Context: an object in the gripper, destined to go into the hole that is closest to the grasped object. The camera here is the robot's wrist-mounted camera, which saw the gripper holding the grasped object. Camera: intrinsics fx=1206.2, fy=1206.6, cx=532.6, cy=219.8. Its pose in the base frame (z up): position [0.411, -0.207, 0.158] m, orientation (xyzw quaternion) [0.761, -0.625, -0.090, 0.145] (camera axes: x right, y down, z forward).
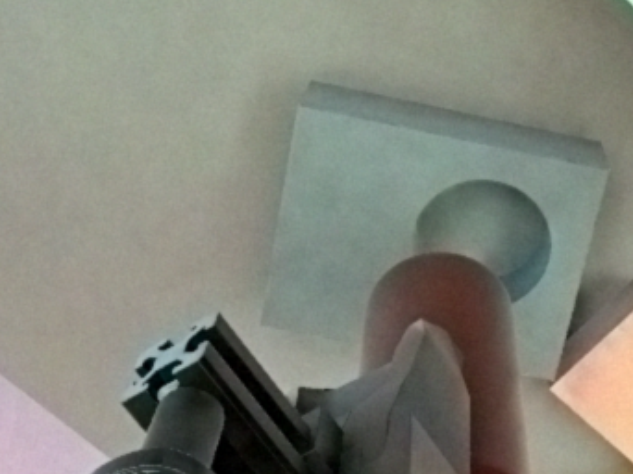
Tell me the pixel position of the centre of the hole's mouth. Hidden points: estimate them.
(481, 246)

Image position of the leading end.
(439, 316)

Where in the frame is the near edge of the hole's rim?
(483, 179)

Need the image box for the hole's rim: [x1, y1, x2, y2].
[411, 179, 551, 310]

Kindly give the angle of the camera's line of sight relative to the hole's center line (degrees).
21

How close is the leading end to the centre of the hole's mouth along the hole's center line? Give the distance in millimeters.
26 mm

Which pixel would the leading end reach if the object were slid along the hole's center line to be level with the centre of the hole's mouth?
(443, 263)

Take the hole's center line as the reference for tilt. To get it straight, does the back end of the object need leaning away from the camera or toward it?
Toward the camera

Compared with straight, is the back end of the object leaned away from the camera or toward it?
Away from the camera

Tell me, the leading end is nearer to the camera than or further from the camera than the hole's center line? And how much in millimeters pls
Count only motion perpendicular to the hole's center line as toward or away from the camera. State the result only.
4 mm further

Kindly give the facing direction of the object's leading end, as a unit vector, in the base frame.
[0.06, 0.04, -1.00]

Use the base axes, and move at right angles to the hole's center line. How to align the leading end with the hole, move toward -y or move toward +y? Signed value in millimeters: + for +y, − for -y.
-7

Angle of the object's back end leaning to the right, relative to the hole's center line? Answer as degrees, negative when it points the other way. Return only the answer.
2

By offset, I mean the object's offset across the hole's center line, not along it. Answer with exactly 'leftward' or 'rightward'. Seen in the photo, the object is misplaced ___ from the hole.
leftward

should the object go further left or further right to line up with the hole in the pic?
further right
